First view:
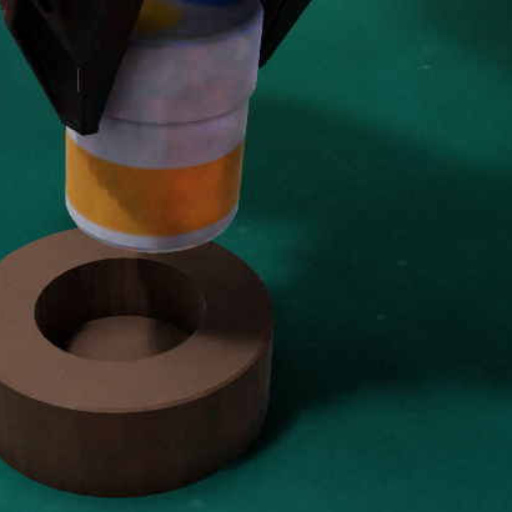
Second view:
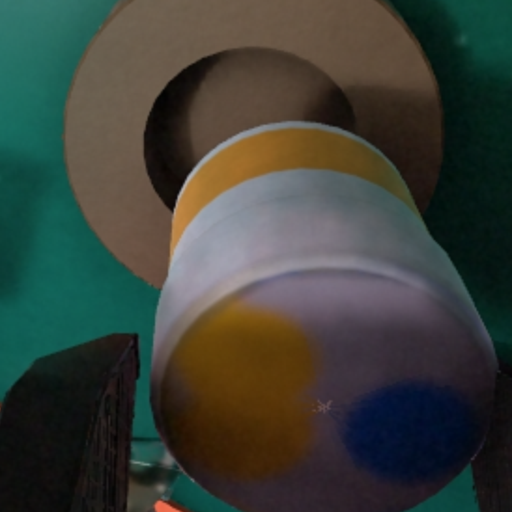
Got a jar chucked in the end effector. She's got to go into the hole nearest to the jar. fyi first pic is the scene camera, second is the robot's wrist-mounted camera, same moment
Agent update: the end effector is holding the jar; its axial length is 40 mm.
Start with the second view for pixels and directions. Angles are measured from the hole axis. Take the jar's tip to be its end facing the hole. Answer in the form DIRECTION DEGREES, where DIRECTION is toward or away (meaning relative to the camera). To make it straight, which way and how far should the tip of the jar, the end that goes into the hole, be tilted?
away 2
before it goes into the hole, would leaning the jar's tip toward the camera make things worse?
yes
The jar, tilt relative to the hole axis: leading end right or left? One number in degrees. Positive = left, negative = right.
1
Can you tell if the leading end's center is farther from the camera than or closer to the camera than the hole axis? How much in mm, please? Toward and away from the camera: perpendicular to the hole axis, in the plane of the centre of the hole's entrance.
3 mm farther
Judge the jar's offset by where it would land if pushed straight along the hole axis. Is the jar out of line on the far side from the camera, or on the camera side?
On the far side from the camera, 3 mm.
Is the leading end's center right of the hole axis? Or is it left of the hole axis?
Right
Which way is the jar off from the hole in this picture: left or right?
right
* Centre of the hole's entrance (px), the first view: [120, 306]
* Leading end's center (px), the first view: [152, 205]
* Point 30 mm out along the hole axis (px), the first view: [117, 170]
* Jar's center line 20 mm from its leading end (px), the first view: [156, 107]
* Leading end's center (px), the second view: [291, 225]
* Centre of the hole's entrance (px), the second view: [250, 149]
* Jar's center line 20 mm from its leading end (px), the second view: [301, 303]
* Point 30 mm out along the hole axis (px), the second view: [249, 230]
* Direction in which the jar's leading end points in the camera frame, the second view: [0.06, -0.43, 0.90]
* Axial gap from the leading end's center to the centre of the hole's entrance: 22 mm
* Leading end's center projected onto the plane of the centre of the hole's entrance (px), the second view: [286, 167]
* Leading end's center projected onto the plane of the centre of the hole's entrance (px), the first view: [152, 301]
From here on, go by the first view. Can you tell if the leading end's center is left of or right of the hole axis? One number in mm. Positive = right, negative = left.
6
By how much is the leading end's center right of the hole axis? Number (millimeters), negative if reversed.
6
